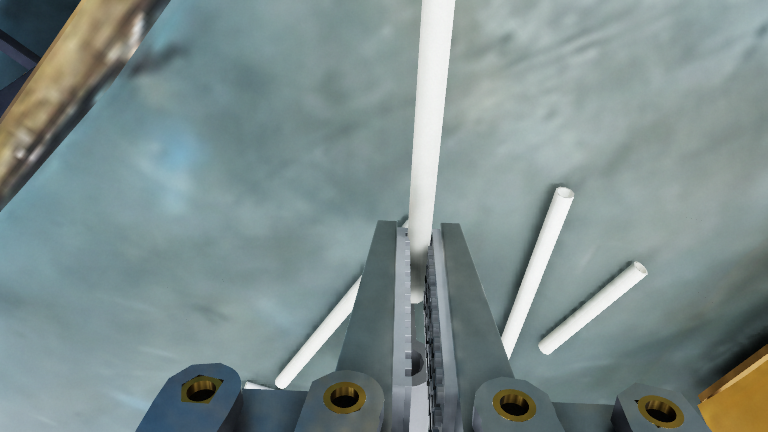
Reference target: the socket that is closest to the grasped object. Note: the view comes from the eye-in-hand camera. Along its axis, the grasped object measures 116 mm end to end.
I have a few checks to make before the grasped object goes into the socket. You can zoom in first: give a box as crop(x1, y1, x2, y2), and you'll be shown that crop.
crop(270, 122, 580, 432)
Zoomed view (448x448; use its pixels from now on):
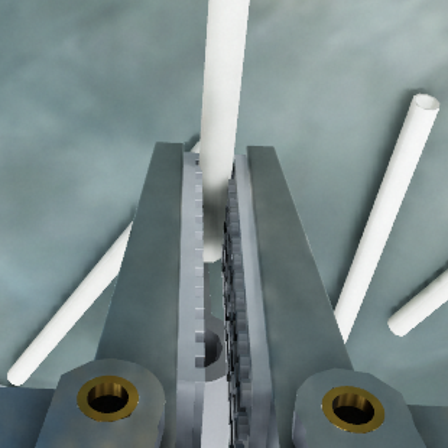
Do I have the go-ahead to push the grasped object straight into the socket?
No. Swing the grasped object's rear end 3.7° further from the camera, pivoting on its leading end. Move the grasped object 3.2 mm further from the camera. Then slide it straight in.
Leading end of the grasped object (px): (208, 250)
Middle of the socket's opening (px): (198, 346)
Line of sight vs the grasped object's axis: 38.4°
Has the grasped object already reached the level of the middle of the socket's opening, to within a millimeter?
No
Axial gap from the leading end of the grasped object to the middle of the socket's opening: 33.0 mm
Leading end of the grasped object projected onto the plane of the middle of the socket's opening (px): (199, 360)
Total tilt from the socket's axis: 3.7°
